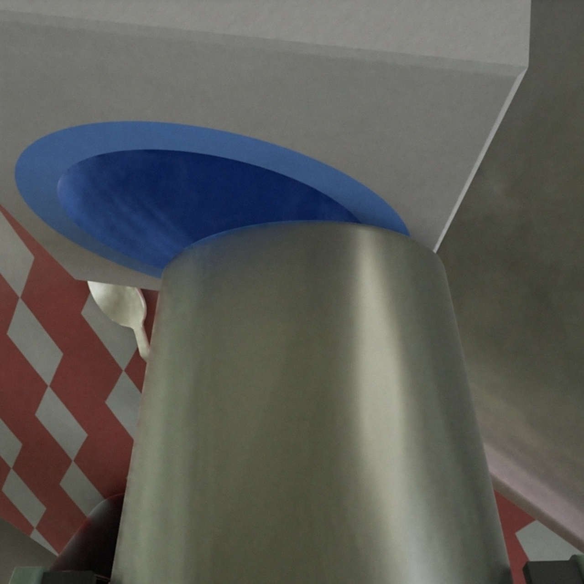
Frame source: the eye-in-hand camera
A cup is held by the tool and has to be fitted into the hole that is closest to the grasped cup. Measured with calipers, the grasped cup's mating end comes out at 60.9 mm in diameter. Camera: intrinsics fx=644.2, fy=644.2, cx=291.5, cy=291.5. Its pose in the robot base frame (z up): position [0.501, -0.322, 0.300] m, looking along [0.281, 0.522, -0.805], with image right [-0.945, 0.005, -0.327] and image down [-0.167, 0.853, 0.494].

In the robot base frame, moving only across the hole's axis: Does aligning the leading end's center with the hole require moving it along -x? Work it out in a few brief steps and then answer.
Move right ≈ -18.5 mm, along [-0.94, 0.18, -0.28]
Move to the far side ≈ 3.3 mm, along [0.32, 0.75, -0.58]
x: -18.5 × -0.94 + 3.3 × 0.32 = 18.4 mm
=> No
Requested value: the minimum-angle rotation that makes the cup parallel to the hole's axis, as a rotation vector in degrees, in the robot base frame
[-1, 8, -6]
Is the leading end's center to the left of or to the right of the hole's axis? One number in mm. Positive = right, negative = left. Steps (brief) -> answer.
Leading end at (302, 284), hole at (216, 233)
Gap along the axis ≈ 8.6 mm
Pushed straight in, it lands at (309, 244)
Its miss has a component of 92.6 px right
Scale that way ≈ 5.0 px/mm
Offset = 92.6 / 5.0 = 18.5 mm
=> +18.5
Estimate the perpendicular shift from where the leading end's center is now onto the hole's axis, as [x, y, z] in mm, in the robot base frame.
[18.5, -1.0, 3.4]
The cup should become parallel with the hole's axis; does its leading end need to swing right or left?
Right
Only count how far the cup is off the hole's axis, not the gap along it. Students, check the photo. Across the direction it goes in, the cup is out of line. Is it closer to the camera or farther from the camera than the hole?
Closer
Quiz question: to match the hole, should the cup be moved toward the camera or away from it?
Away from it
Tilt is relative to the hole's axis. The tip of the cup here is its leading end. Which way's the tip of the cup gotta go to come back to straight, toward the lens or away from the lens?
Toward
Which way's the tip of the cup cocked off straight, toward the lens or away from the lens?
Away
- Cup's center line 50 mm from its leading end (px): (309, 562)
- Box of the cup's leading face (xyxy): [160, 218, 444, 328]
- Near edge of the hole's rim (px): (216, 155)
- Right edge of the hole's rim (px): (367, 261)
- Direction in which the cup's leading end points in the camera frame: [-0.02, -0.93, 0.37]
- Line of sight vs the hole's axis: 68°
